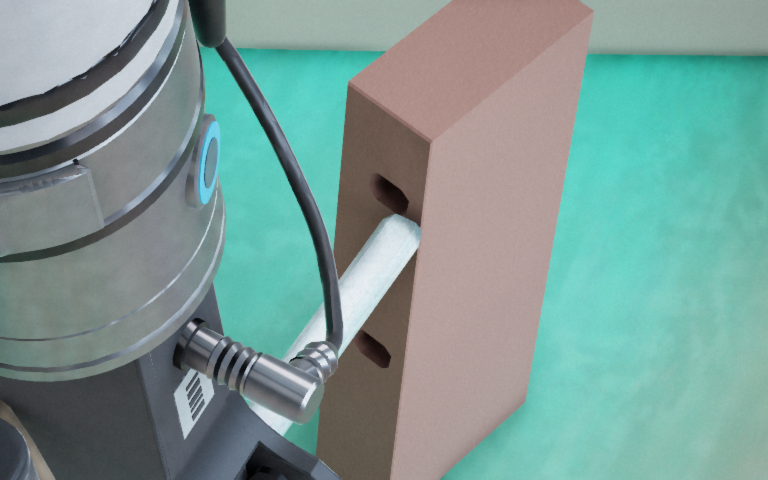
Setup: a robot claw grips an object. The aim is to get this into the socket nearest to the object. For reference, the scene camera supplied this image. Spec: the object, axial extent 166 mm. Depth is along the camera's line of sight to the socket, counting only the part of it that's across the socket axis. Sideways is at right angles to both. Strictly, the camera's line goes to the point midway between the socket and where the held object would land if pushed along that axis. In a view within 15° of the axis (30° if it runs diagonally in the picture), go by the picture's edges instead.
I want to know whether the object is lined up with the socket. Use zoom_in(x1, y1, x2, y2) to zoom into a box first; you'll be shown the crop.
zoom_in(240, 130, 480, 370)
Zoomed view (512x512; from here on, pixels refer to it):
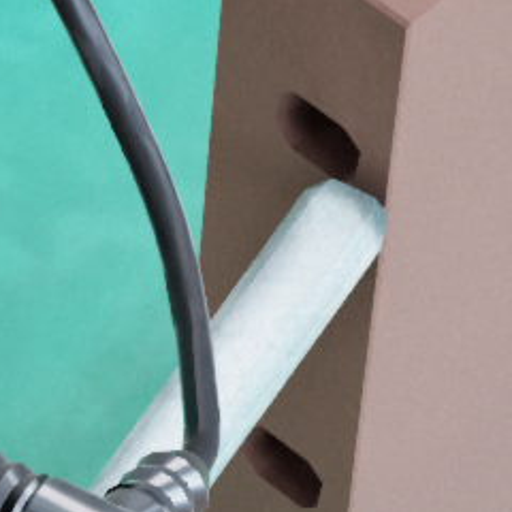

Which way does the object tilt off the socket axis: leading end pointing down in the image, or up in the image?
Up

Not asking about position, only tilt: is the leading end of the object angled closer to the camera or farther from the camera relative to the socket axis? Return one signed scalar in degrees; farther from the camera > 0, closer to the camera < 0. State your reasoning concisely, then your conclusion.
If it were straight, the object would be seen about 59° from end-on
It's seen about 56° from end-on
Its tail end leans 59 - 56 = 3° closer to the camera, so its leading end points farther from the camera
=> 3
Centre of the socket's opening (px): [317, 138]
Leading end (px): [353, 207]
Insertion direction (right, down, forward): [0.67, -0.55, 0.51]
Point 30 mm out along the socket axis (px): [126, 293]
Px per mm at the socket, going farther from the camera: 4.8
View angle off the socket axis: 59°
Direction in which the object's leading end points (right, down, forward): [0.49, -0.68, 0.55]
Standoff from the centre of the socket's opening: 1.5 mm
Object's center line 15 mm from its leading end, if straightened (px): [259, 285]
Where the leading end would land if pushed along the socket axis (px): [362, 200]
